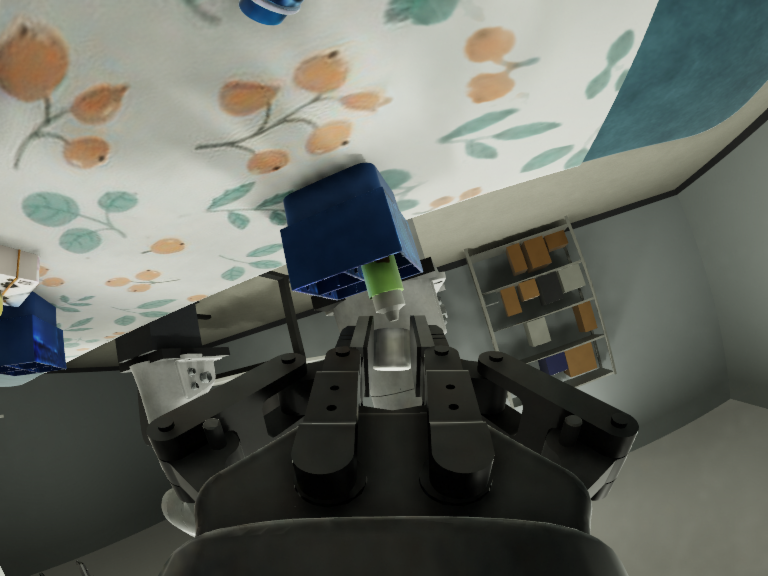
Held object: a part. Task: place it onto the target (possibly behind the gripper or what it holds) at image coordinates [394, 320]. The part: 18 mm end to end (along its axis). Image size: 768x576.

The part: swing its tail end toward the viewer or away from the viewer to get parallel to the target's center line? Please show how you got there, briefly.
If it were straight, the part would be seen about 87° from end-on
It's seen about 79° from end-on
Its tail end leans 87 - 79 = 8° toward the viewer, so its leading end points away from the viewer
Answer: Away
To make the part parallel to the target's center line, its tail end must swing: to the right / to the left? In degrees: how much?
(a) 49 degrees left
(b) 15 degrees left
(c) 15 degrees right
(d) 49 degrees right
c
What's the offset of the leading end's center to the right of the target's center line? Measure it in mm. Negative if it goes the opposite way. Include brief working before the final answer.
Leading end at [391, 331], target at [394, 320]
Gap along the axis ≈ 5.1 mm
Pushed straight on, it lands at [388, 321]
Its miss has a component of 5.1 px to the left
Scale that way ≈ 2.05 px/mm
Offset = 5.1 / 2.05 = 2.5 mm
Answer: -2.5
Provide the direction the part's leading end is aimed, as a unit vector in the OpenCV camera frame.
[0.00, -0.95, 0.32]
